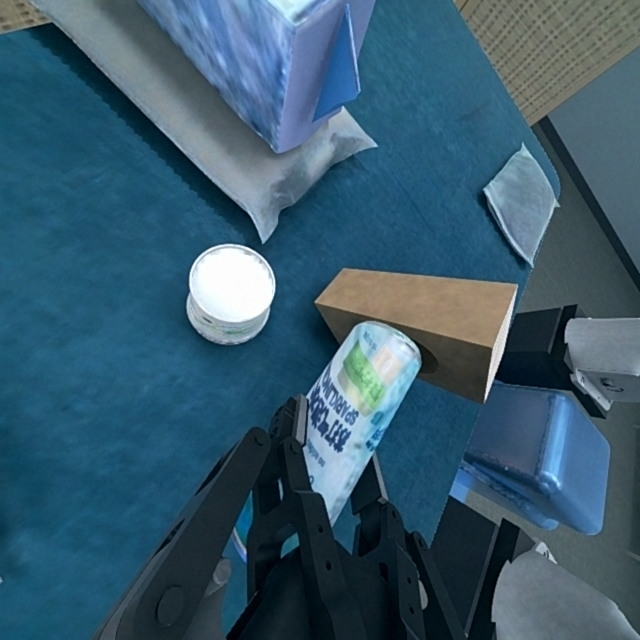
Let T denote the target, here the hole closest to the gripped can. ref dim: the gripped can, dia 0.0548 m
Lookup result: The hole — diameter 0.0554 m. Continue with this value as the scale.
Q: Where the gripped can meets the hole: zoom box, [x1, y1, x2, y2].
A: [220, 260, 510, 550]
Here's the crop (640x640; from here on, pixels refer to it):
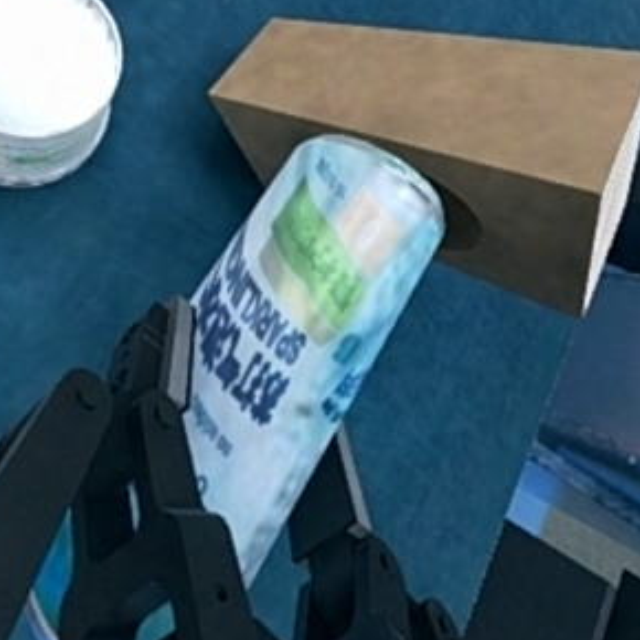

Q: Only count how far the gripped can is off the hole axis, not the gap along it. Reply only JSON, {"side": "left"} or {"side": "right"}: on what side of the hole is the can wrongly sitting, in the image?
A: {"side": "left"}

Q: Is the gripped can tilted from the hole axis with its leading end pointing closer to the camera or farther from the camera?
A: Closer

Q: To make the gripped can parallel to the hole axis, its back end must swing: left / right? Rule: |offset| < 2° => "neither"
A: neither

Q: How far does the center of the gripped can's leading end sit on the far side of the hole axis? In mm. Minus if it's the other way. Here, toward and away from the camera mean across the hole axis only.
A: -29.5

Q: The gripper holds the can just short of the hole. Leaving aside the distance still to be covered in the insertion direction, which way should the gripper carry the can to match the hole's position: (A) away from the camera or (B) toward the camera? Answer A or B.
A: A
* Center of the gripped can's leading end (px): (373, 177)
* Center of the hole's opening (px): (408, 206)
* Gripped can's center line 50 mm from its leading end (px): (296, 302)
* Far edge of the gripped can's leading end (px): (364, 198)
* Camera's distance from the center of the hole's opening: 21.0 cm
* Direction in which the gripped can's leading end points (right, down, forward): [0.58, -0.77, 0.28]
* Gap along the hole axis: 11.7 mm
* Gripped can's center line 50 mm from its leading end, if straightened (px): (297, 299)
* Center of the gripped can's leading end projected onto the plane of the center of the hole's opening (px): (389, 152)
